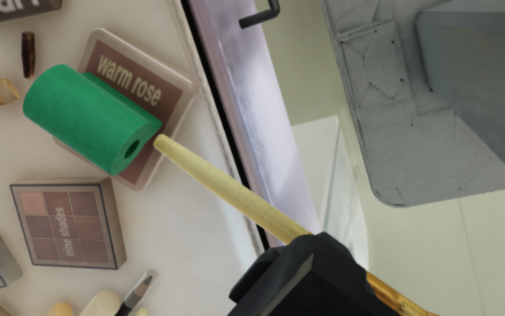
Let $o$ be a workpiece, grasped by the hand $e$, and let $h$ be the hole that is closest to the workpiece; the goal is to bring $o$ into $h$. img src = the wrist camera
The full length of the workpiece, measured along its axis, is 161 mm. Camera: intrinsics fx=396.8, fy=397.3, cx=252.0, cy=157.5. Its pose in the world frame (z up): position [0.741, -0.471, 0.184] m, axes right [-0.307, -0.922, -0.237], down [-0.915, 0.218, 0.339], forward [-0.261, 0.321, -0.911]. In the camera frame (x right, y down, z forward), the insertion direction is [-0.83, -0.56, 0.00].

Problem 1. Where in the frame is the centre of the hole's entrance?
(132, 149)
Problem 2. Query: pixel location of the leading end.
(156, 139)
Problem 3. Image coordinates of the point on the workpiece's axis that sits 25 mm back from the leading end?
(202, 170)
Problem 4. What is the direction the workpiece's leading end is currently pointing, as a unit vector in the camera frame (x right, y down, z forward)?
[-0.83, -0.56, 0.00]
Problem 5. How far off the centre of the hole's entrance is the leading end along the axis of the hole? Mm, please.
5.3 mm
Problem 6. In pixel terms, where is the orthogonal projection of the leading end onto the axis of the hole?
(142, 155)
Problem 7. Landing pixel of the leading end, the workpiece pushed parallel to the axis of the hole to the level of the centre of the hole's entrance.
(146, 132)
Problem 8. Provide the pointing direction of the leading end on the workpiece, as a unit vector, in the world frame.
[0.77, 0.64, 0.01]
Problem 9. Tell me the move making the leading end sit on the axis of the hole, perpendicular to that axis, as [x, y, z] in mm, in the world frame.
[-4.0, 4.9, 8.4]
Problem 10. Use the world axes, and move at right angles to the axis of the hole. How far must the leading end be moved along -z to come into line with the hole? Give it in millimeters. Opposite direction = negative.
-8.4
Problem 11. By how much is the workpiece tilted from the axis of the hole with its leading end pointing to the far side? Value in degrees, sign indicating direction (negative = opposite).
0
